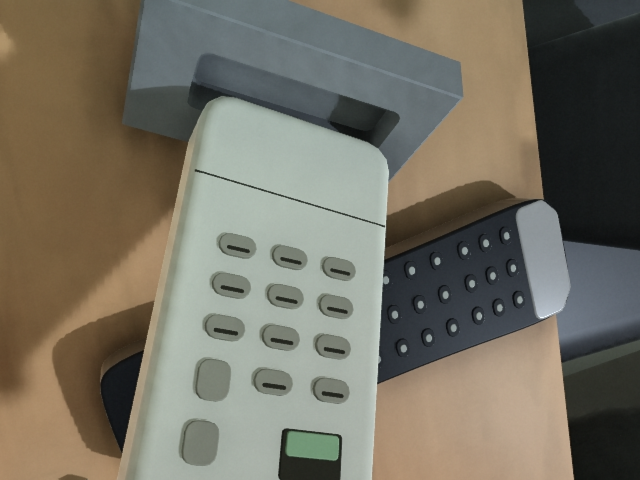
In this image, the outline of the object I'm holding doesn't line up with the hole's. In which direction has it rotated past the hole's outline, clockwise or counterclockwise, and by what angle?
Clockwise, 3°.

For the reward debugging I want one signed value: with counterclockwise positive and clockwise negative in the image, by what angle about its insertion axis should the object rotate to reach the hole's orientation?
3°

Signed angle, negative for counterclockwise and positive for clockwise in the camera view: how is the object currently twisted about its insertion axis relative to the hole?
3°

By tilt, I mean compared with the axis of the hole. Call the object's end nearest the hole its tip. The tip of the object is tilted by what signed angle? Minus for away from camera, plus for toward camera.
+6°

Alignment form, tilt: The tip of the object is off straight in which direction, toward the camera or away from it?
The tip is off straight by 6° toward the camera.

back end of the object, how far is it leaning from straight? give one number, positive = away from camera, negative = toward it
+6°

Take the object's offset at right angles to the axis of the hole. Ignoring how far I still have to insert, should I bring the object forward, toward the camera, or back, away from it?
I should bring it forward.
